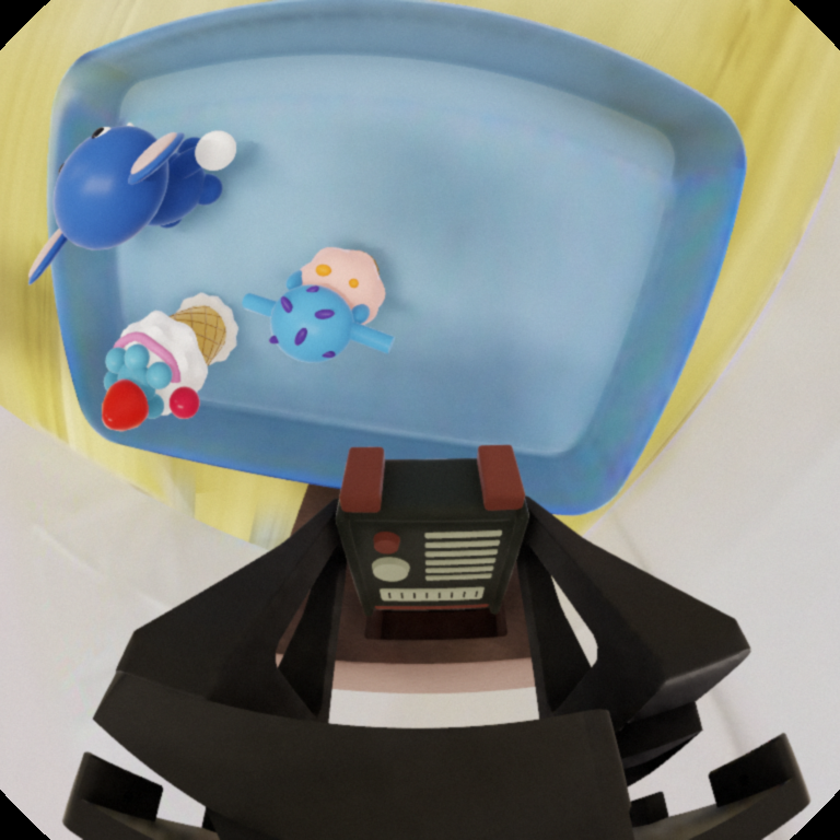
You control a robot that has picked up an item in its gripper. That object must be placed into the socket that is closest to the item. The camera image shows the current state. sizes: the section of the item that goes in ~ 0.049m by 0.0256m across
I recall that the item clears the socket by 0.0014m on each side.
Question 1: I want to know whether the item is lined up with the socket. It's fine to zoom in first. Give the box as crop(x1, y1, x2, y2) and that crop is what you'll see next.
crop(290, 400, 630, 740)
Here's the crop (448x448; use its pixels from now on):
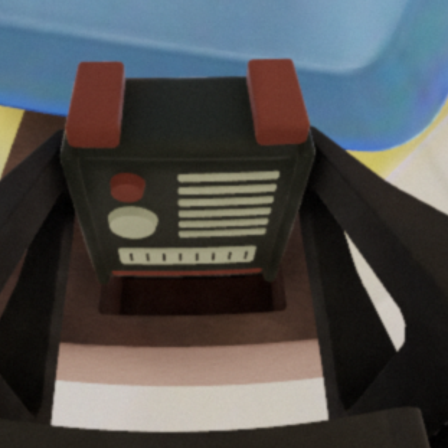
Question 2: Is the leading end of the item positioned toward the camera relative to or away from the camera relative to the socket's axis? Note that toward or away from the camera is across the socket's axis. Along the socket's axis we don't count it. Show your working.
Leading end at (186, 248), socket at (192, 272)
Gap along the axis ≈ 4.0 mm
Pushed straight in, it lands at (186, 255)
Its miss has a component of 16.7 px away from the camera
Scale that way ≈ 2.86 px/mm
Offset = 16.7 / 2.86 = 5.8 mm
=> Away
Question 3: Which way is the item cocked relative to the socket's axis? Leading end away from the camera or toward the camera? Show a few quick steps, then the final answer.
If it were straight, the item would be seen about 32° from end-on
It's seen about 28° from end-on
Its rear end leans 32 - 28 = 4° toward the camera, so its leading end points away from the camera
=> Away
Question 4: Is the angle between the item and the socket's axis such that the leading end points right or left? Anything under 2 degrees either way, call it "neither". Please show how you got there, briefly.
Leading end at (186, 248)
50 mm back along its center line: (186, 137)
If it were straight, that would be at (172, 127)
The difference has a component of 12.7 px right
At about 4.62 px/mm, that's 12.7 / 4.62 = 2.7 mm
Its rear end leans asin(2.7 / 50) = 3° that way, so its leading end points left
=> Left
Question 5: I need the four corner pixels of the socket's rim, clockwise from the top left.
(108, 233), (277, 228), (287, 310), (97, 314)
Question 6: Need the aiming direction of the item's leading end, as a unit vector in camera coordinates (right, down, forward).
[0.02, 0.80, 0.59]
